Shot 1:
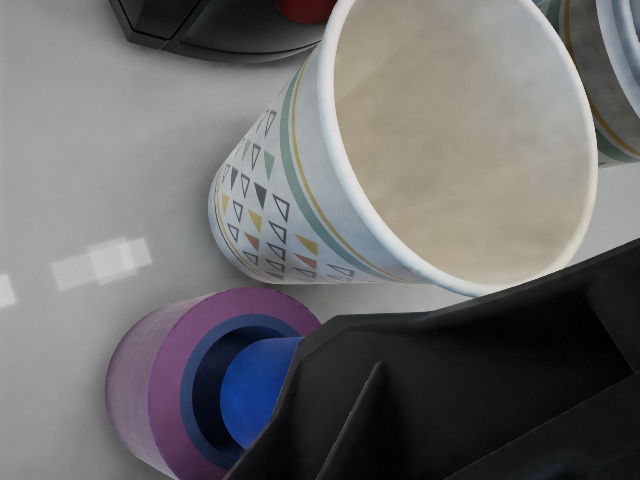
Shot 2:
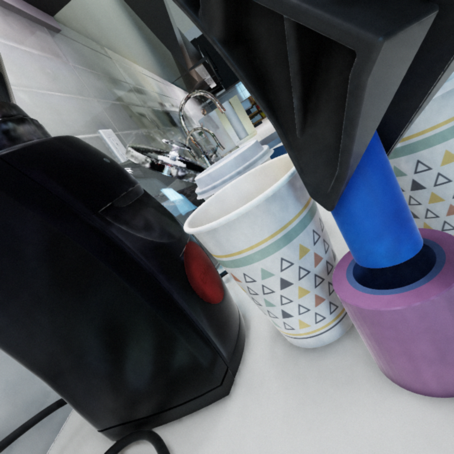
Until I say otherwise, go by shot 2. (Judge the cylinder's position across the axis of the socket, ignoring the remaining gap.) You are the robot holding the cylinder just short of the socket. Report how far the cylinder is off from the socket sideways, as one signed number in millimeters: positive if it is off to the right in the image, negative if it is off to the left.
+0.9 mm
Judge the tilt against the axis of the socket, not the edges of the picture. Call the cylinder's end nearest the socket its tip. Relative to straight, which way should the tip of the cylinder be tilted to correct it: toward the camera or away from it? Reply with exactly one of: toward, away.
away
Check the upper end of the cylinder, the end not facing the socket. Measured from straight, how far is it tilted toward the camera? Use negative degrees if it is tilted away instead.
-4°
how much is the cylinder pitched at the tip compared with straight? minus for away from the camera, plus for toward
+4°
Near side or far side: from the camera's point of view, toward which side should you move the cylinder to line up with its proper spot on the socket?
Near side
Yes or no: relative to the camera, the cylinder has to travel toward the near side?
Yes
